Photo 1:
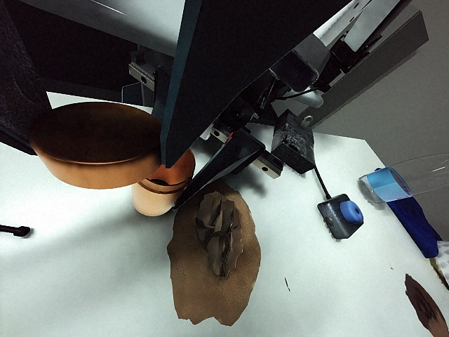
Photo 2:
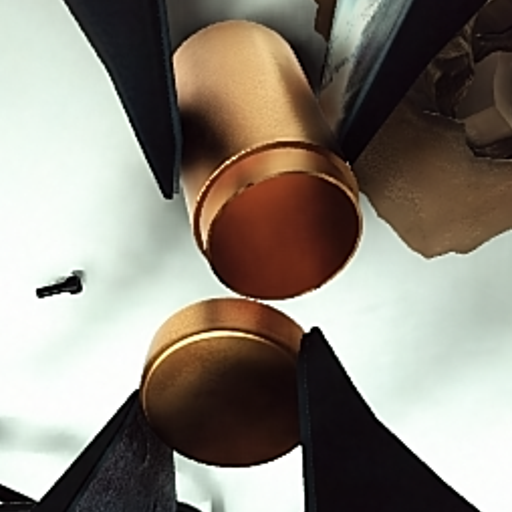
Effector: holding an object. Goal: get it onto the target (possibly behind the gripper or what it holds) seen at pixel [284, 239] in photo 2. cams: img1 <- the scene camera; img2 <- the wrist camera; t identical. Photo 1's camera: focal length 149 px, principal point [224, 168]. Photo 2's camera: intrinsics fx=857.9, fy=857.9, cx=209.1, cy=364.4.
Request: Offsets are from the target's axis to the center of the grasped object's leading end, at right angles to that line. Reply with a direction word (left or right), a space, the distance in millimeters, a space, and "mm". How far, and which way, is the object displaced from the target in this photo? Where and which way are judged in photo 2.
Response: left 16.6 mm

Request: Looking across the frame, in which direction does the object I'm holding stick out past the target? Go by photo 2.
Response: To the left.
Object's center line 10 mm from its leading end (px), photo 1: [108, 127]

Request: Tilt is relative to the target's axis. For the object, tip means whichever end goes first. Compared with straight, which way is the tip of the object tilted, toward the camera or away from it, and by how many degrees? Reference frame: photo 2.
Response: Away from the camera, 12°

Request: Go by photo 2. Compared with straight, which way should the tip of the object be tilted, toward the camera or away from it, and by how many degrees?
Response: Toward the camera, 12°
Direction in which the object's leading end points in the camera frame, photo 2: [0.08, -0.60, 0.80]
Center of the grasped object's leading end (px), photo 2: [232, 370]

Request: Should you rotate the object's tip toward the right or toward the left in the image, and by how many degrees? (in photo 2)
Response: Toward the left, 11°

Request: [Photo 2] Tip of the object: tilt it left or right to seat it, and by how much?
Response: Left by 11°
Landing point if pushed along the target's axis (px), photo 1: [118, 170]
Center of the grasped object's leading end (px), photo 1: [114, 151]

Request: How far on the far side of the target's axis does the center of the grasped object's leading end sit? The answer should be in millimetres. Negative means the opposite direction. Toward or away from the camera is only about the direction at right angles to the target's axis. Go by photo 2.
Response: 14.6

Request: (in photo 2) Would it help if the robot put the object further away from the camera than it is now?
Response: No
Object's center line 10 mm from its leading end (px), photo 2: [228, 403]
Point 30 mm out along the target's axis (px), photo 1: [181, 118]
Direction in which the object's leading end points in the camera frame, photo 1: [-0.31, 0.67, 0.67]
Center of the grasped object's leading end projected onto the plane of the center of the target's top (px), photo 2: [219, 318]
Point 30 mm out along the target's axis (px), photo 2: [323, 348]
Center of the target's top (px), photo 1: [167, 159]

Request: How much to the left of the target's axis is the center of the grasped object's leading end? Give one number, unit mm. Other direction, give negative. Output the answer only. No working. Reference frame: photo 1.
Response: 20.2

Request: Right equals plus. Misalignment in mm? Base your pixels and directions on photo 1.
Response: -20.2 mm
